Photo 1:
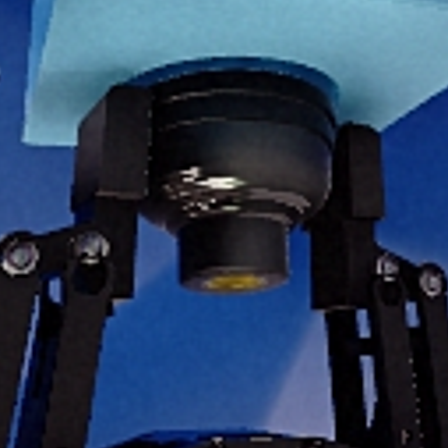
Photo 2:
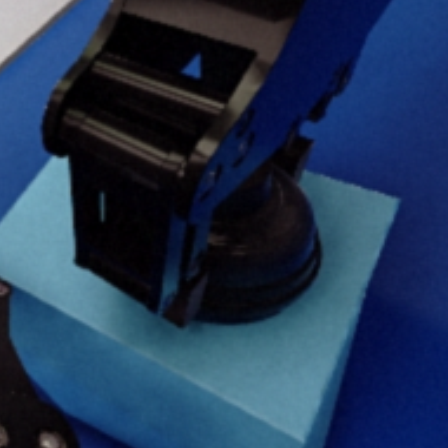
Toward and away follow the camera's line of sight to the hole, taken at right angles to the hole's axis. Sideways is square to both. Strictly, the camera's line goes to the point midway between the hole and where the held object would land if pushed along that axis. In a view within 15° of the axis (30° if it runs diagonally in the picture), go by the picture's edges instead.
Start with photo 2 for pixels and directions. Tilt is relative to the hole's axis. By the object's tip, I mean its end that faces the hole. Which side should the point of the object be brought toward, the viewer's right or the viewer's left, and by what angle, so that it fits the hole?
The viewer's left, 5°

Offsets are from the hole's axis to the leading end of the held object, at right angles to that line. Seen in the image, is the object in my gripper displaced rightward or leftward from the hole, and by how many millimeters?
Rightward, 2.8 mm

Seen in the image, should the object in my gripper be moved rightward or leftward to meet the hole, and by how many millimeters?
Leftward, 2.8 mm

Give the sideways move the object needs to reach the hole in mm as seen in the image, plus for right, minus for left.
-2.8 mm
